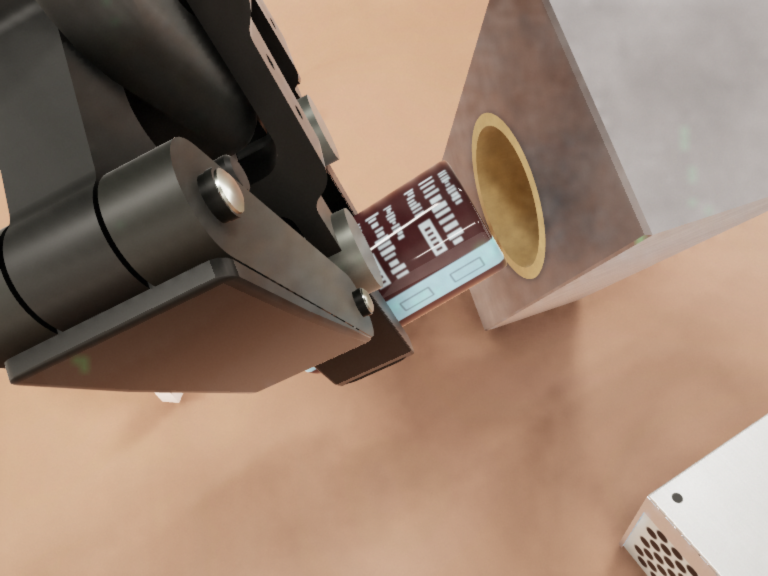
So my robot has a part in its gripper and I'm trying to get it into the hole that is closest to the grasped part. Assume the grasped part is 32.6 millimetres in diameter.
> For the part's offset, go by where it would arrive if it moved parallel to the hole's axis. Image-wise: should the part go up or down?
Up

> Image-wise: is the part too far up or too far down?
Too far down

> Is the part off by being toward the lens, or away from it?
Toward the lens, 1 mm.

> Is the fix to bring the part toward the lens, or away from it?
Away from the lens, 1 mm.

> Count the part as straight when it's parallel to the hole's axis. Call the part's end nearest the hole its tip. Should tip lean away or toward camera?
away

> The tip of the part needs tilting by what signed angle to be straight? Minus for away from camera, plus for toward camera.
-16°

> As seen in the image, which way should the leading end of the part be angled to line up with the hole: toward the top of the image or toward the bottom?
bottom

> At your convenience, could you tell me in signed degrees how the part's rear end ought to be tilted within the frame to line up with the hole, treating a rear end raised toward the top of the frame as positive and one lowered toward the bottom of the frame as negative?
+14°

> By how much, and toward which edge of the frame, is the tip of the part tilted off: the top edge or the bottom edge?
14° toward the top edge
